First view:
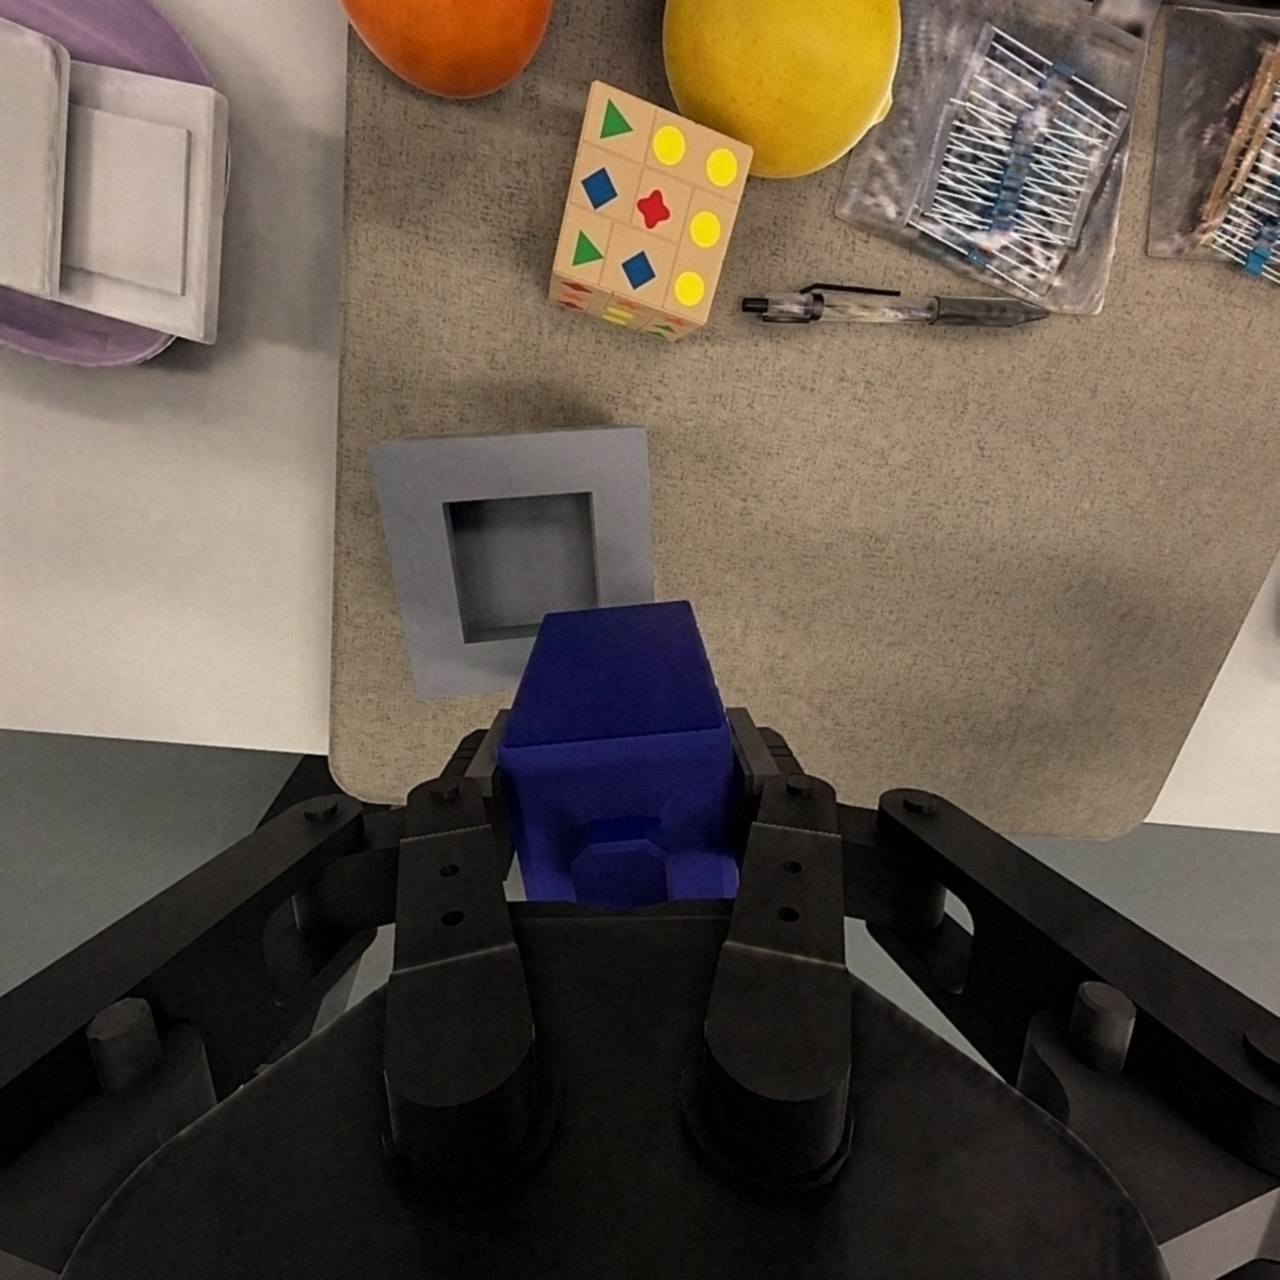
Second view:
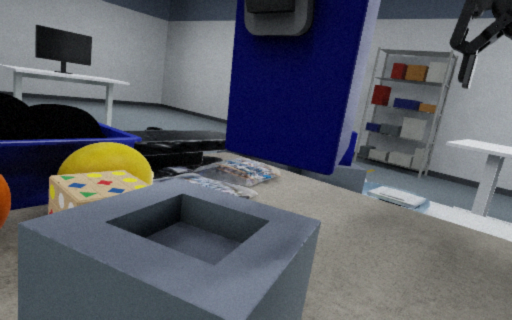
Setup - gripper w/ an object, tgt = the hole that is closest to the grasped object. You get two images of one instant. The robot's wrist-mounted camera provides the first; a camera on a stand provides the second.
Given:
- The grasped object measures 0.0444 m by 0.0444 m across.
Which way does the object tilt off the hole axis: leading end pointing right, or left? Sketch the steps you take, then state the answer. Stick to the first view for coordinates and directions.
Leading end at [624, 672]
50 mm back along its center line: [624, 758]
If it were straight, that would be at [653, 752]
The difference has a component of 29.9 px left
At about 4.18 px/mm, that's 29.9 / 4.18 = 7.2 mm
Its rear end leans asin(7.2 / 50) = 8° that way, so its leading end points right
Final answer: Right
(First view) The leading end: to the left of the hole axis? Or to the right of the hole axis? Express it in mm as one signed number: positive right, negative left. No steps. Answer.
23.9
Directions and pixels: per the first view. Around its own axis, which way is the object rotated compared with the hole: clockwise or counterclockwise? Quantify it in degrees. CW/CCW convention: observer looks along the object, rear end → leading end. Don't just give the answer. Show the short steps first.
Across its leading end, its midline runs from [553, 679] to [694, 665]
Matched to the hole, that would run from [553, 676] to [695, 668]
So it's rolled about 2° counterclockwise
Final answer: Counterclockwise, 2°
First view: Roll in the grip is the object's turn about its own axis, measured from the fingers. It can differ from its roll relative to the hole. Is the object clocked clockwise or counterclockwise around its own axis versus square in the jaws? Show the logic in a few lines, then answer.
Across its leading end, its midline runs from [553, 679] to [694, 665]
Square in the fingers, that would run from [553, 673] to [695, 672]
So it's rolled about 6° counterclockwise
Final answer: Counterclockwise
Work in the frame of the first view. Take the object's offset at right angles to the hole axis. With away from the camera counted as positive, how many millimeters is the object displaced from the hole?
30.5 mm
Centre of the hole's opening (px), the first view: [526, 569]
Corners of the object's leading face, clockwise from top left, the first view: [543, 612], [690, 598], [699, 728], [563, 740]
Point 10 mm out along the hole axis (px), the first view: [526, 576]
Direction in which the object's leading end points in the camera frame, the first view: [-0.02, -0.36, 0.93]
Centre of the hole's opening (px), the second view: [195, 221]
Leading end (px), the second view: [291, 148]
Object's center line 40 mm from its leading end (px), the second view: [306, 54]
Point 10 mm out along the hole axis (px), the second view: [197, 199]
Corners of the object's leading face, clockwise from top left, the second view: [223, 150], [263, 129], [348, 147], [331, 177]
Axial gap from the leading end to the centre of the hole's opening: 34.7 mm
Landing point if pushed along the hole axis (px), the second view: [278, 221]
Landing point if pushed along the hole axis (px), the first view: [610, 636]
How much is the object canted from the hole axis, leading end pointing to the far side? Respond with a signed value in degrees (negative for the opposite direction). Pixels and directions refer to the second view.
8
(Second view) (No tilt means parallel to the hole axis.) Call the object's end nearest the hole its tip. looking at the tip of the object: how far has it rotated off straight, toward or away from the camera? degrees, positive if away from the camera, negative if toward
+8°
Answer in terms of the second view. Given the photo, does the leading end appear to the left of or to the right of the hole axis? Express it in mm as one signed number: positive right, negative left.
36.3
